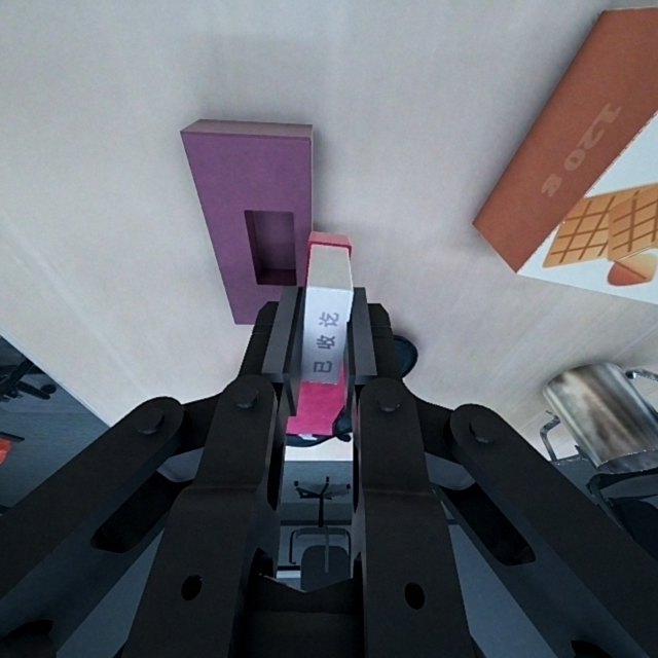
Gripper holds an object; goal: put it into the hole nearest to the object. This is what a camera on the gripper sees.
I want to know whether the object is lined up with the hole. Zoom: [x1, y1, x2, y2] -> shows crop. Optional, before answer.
[110, 170, 440, 500]
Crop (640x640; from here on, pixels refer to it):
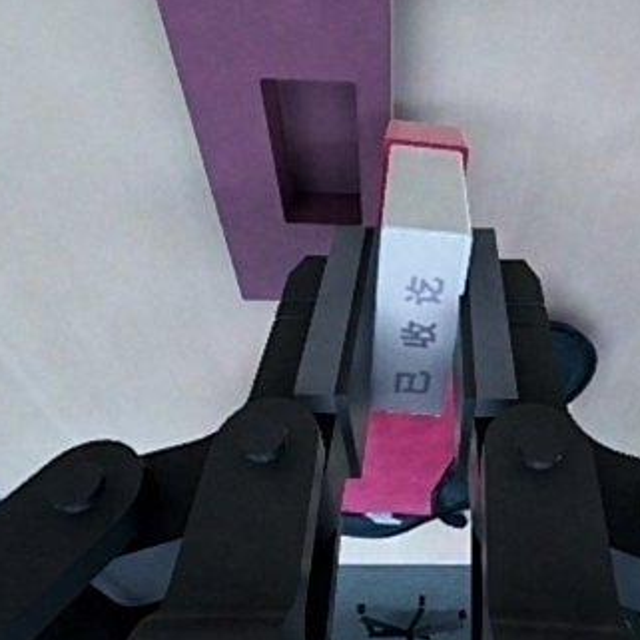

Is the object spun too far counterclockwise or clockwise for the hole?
Clockwise

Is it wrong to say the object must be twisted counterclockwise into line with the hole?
No

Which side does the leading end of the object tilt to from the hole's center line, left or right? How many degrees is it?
Right, 3.4°

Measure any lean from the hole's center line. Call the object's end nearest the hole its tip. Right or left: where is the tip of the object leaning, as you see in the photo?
right

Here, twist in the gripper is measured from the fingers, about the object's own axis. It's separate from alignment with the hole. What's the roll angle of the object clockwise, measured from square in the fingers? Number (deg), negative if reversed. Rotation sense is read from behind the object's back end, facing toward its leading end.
5.8

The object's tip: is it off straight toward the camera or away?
Away, by 16.4°.

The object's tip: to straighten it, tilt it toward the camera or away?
Toward, by 16.4°.
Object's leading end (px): (418, 199)
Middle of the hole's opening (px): (316, 160)
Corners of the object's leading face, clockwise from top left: (389, 118), (462, 127), (442, 269), (378, 262)
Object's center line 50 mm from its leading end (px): (416, 287)
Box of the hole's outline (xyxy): [258, 78, 362, 225]
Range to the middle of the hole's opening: 15.5 cm
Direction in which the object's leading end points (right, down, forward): [0.00, -0.49, 0.87]
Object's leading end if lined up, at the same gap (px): (308, 192)
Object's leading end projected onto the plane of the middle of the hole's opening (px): (417, 166)
